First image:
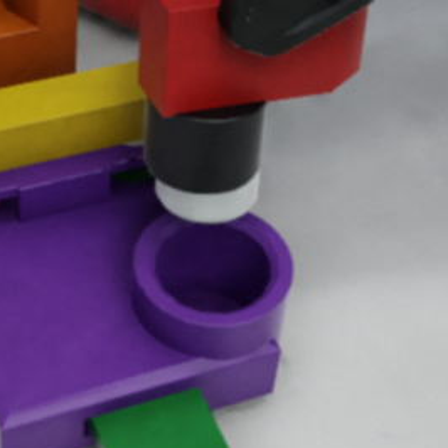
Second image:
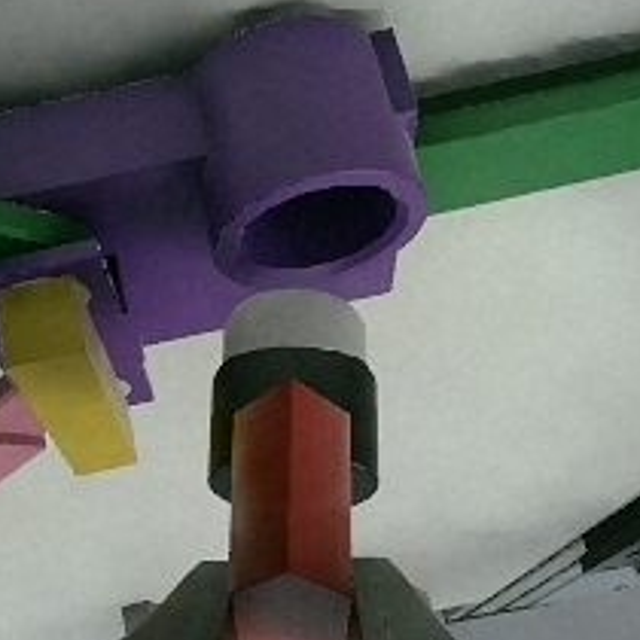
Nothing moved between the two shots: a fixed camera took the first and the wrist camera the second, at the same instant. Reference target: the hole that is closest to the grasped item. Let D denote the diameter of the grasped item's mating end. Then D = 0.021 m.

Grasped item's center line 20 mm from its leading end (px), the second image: (293, 444)
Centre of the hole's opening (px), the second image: (321, 236)
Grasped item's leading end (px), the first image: (206, 198)
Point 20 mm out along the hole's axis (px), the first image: (222, 198)
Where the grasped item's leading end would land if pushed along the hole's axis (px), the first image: (201, 238)

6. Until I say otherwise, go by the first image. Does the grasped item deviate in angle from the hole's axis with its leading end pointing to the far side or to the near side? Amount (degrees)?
14° to the near side

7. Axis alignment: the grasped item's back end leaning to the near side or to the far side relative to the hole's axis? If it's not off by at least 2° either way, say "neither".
Far side
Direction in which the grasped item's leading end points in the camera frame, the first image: [-0.09, 0.79, 0.61]

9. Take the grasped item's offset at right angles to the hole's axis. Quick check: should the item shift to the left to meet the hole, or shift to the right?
It should shift to the right.
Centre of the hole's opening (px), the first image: (213, 262)
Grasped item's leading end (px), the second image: (294, 319)

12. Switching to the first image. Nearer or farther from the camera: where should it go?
nearer

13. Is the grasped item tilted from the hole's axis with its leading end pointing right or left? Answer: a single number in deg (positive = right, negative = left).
2
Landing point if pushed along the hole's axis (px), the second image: (276, 246)
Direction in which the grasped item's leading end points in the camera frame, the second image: [0.04, -0.91, 0.42]
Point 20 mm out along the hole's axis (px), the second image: (352, 353)
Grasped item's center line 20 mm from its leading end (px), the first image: (212, 114)
